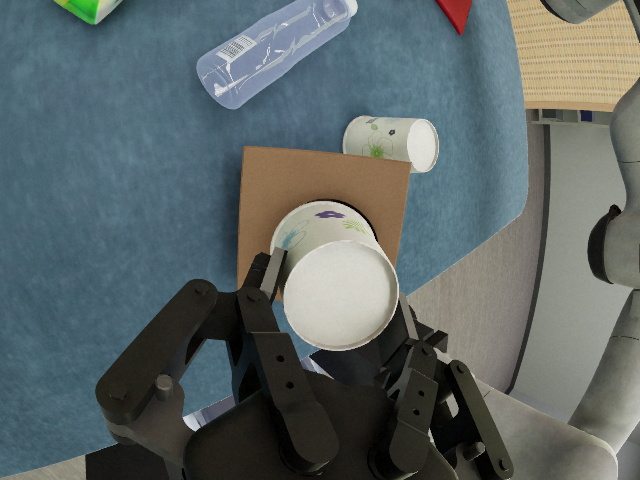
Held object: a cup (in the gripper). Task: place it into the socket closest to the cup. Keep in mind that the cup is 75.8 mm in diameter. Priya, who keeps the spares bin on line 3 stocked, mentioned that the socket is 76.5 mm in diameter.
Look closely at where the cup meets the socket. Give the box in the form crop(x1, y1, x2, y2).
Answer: crop(200, 160, 390, 350)
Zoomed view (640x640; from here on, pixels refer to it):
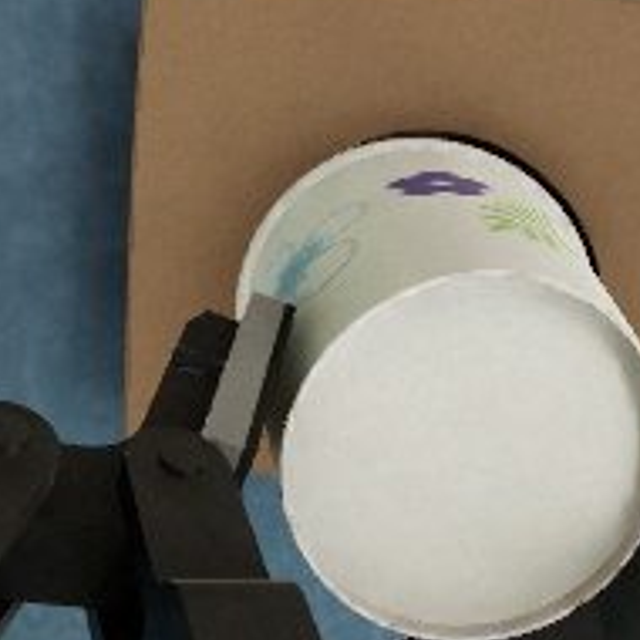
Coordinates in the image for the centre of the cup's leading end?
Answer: (416, 315)
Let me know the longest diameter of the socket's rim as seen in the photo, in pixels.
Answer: 339
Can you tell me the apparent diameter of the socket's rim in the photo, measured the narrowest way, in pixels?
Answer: 317
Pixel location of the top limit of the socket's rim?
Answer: (430, 126)
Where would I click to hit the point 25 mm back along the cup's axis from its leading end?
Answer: (429, 346)
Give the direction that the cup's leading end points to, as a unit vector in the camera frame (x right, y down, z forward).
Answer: [-0.09, -0.19, 0.98]
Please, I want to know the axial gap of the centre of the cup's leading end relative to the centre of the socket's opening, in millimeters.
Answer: 15.1
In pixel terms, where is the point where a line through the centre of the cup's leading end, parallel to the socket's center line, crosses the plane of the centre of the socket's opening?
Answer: (428, 296)
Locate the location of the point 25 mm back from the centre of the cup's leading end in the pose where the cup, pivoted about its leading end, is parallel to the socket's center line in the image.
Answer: (392, 351)
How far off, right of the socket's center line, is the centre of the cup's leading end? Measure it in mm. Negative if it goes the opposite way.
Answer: -0.2
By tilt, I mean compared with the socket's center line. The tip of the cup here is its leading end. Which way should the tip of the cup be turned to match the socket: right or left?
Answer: Right
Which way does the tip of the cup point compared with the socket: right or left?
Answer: Left
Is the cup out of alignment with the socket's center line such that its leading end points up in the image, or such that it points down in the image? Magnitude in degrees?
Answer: 2 degrees down
